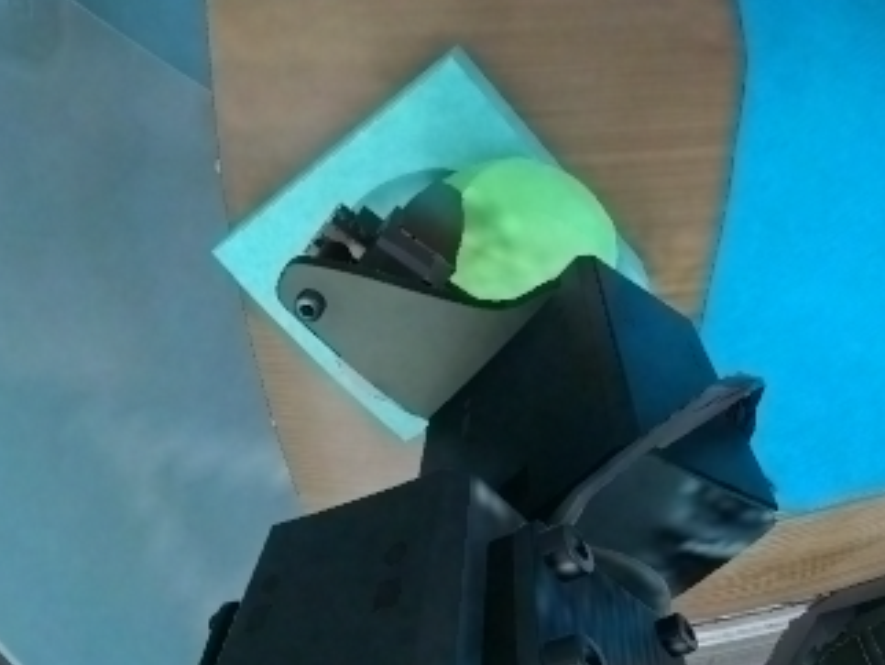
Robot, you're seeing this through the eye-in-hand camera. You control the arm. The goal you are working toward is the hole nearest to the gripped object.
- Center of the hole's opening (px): [439, 270]
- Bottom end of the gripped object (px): [508, 258]
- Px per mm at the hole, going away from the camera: 2.8
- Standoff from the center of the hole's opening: 2.7 mm
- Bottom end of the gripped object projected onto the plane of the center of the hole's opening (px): [508, 254]
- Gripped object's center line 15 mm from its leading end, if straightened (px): [507, 282]

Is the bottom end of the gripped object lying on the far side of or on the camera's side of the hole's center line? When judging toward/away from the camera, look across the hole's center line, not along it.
Camera's side

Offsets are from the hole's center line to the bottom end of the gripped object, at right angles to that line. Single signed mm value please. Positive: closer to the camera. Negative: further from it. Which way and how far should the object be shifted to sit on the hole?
-9.3

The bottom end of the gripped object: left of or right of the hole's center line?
Right

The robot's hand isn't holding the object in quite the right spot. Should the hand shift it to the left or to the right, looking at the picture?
It should shift it to the left.

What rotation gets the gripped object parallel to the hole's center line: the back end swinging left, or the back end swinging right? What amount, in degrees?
0°
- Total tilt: 1°
